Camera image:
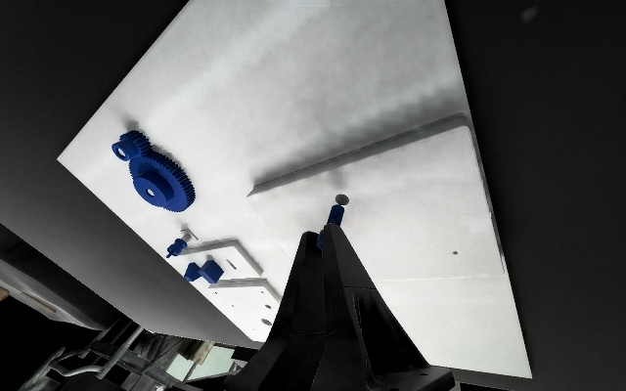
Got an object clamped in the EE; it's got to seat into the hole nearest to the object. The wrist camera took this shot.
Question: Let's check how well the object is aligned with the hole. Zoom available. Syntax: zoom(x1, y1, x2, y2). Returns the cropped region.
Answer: zoom(290, 150, 390, 250)
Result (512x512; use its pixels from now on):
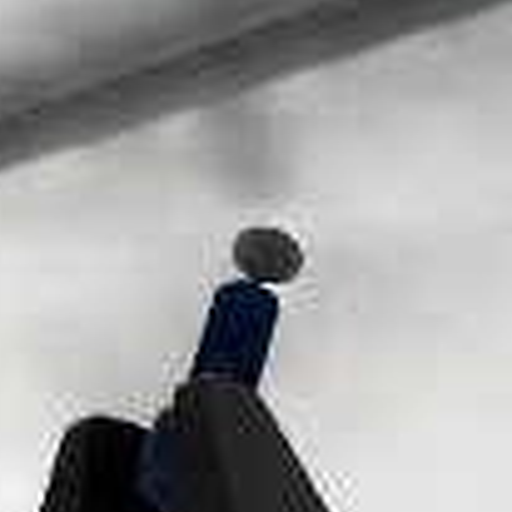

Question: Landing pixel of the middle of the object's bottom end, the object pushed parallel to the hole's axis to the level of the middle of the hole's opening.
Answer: (264, 255)

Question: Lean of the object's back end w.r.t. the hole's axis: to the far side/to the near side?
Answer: far side

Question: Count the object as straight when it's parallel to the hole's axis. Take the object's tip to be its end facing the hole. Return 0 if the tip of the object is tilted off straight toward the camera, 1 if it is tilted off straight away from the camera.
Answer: 0

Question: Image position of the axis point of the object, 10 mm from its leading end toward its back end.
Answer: (229, 363)

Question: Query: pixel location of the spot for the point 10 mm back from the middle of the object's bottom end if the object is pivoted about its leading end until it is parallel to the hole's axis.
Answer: (226, 352)

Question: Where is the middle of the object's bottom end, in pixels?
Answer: (247, 299)

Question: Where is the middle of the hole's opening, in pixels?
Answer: (266, 256)

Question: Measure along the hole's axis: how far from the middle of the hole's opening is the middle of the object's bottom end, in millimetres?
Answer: 9.0 mm

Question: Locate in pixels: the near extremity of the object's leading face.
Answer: (255, 279)

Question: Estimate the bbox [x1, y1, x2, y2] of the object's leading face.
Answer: [215, 276, 280, 320]
